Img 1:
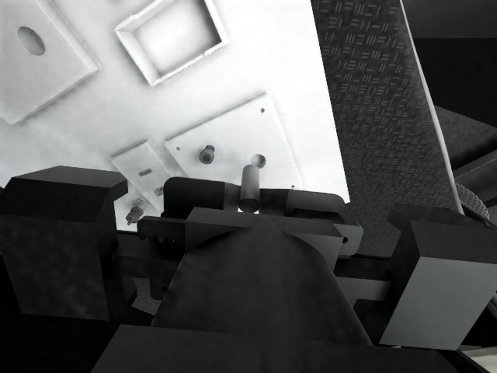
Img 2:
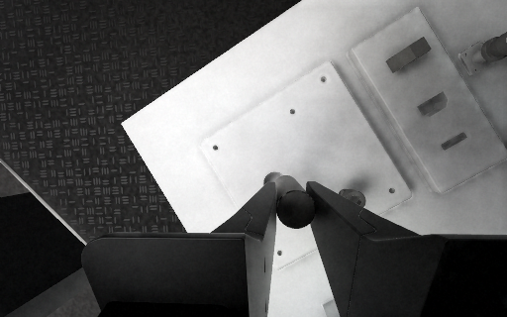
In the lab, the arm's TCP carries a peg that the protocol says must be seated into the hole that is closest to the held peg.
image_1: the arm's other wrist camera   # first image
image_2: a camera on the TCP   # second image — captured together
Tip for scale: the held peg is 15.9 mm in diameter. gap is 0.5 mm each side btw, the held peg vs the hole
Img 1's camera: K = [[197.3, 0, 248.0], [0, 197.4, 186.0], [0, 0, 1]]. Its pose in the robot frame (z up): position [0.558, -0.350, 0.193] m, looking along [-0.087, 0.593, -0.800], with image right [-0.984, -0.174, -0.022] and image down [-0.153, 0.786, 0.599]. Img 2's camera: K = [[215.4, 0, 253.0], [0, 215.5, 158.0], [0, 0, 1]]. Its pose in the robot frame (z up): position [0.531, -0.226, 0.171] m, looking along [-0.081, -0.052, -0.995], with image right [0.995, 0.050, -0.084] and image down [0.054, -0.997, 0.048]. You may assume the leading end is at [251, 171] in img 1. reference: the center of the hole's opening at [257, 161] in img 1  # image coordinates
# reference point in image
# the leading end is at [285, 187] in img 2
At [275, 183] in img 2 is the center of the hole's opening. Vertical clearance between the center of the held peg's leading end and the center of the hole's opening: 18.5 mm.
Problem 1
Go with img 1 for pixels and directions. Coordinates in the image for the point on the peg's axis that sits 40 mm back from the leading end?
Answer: [249, 198]

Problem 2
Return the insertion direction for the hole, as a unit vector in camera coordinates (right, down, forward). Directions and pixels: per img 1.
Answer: [0.02, -0.60, 0.80]

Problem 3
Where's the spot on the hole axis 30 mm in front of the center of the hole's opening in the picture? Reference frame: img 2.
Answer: [276, 192]

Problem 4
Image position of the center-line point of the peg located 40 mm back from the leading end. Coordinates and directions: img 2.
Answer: [293, 204]

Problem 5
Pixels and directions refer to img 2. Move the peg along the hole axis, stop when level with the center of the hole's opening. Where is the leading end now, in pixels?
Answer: [284, 183]

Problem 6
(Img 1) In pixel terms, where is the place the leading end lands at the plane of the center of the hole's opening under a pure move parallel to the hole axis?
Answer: [251, 161]

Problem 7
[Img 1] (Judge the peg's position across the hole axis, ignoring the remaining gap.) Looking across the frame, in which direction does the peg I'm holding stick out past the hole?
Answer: To the left.

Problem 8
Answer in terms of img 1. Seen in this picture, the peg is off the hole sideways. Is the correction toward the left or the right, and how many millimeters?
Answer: Toward the right, 6.3 mm

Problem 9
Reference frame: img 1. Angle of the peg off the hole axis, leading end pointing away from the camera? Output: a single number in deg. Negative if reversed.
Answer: 0
